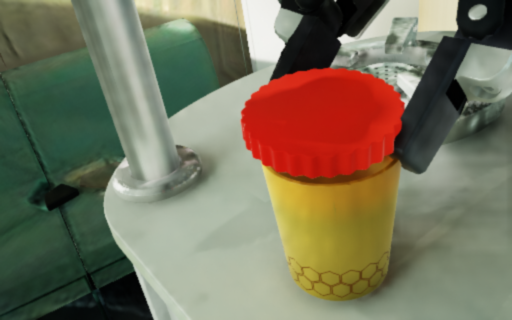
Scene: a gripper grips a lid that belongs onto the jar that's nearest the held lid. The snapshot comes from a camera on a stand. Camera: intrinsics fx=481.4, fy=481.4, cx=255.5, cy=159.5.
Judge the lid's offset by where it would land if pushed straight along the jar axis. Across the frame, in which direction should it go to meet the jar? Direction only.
right

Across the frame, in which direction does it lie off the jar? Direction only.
left

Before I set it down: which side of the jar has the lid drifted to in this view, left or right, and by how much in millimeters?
Left, 2.1 millimeters

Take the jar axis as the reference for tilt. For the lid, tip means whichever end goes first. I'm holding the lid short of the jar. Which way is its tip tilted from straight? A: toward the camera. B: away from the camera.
B

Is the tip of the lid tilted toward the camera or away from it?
away

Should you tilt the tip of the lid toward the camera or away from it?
toward

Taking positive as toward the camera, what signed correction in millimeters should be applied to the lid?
+2.6 mm

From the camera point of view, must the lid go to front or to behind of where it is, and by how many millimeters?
To front, 2.6 mm
